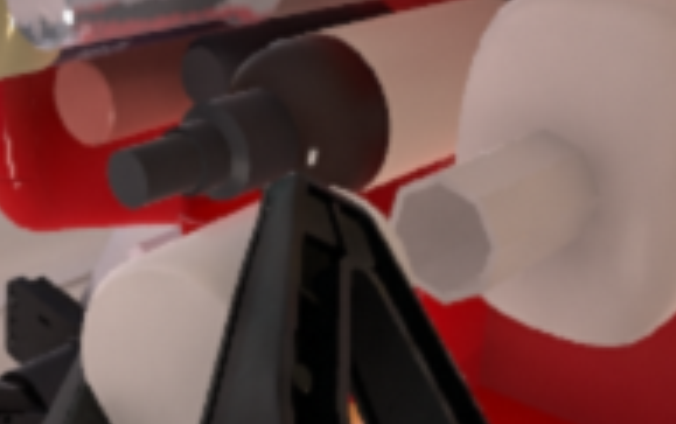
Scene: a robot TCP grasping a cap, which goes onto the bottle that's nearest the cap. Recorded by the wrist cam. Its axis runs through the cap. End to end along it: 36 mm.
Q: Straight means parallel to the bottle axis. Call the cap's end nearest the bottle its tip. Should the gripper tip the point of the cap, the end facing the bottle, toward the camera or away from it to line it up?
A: Toward the camera
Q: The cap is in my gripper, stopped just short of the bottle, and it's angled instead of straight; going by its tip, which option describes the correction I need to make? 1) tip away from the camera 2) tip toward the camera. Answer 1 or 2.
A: 2
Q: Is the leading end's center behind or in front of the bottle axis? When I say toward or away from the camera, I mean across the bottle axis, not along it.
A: in front
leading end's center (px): (323, 279)
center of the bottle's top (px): (441, 239)
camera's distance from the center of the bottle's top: 16.8 cm
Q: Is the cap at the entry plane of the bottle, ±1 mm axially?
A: no
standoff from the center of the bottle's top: 28.1 mm
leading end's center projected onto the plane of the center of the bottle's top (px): (441, 222)
